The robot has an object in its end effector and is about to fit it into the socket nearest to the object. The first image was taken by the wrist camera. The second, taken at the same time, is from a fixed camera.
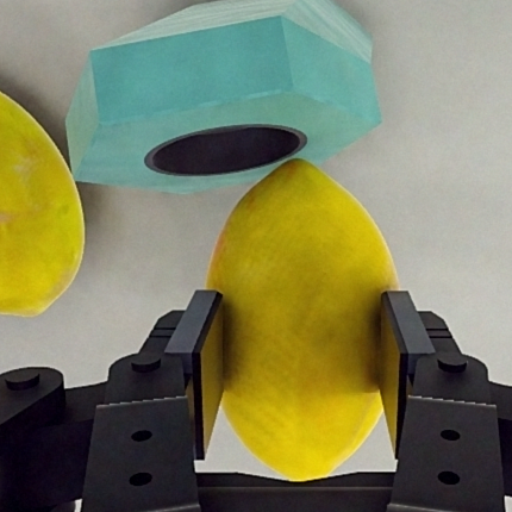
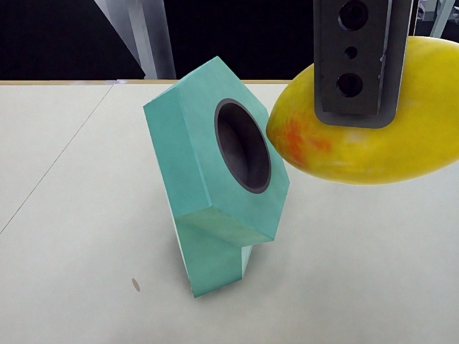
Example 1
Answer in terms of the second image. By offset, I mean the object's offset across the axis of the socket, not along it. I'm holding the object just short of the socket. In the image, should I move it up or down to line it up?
down
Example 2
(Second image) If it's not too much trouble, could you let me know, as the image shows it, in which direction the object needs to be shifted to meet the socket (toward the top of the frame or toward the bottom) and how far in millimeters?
Toward the bottom of the frame, 1.4 mm
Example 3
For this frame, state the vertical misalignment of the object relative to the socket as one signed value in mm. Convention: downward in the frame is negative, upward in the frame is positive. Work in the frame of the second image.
+1.4 mm
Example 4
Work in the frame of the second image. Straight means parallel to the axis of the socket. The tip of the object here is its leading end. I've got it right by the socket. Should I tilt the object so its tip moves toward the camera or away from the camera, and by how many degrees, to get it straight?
Tip toward the camera, 5°
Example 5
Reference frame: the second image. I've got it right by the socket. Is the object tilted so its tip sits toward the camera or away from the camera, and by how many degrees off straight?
Tip away from the camera, 5°
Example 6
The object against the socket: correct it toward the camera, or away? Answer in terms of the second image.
toward the camera
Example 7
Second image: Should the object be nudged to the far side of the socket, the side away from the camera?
No
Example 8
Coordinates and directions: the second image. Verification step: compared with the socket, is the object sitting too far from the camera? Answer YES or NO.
YES
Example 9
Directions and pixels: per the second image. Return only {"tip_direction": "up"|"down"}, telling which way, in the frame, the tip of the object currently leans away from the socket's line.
{"tip_direction": "up"}
